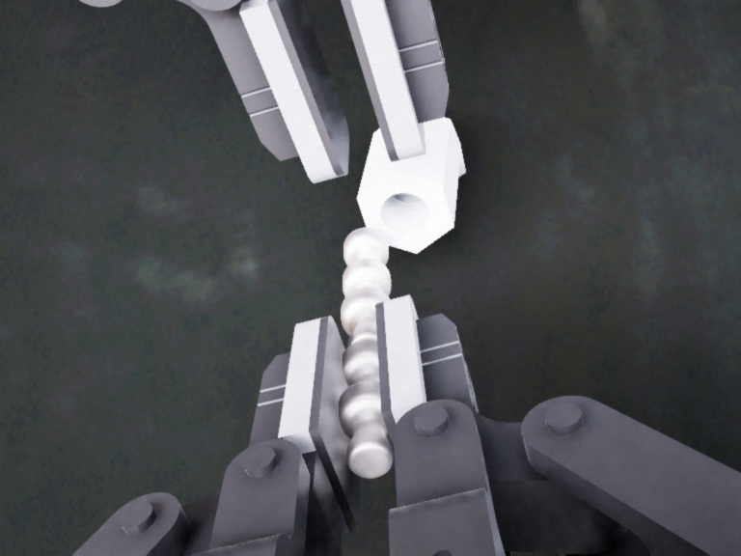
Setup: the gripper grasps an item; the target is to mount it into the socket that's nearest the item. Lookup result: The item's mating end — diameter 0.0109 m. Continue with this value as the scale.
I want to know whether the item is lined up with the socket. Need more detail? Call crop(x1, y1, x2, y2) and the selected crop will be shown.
crop(260, 170, 470, 380)
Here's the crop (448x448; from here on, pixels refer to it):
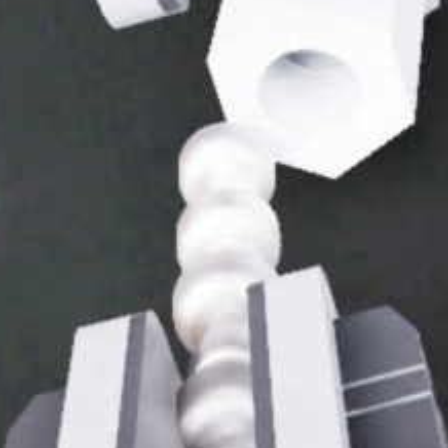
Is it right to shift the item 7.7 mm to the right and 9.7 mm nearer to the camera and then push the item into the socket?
No. Tilt the item's back end 6 deg to the left and 11 deg further from the camera, pivoting on its leading end. Then make that move, and push it straight in.
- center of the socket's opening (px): [310, 94]
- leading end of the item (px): [226, 164]
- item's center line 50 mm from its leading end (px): [231, 412]
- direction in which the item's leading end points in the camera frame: [-0.01, -0.48, 0.88]
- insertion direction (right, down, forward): [0.13, -0.61, 0.78]
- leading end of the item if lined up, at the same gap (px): [308, 108]
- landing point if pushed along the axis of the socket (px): [230, 149]
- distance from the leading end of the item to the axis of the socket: 12.4 mm
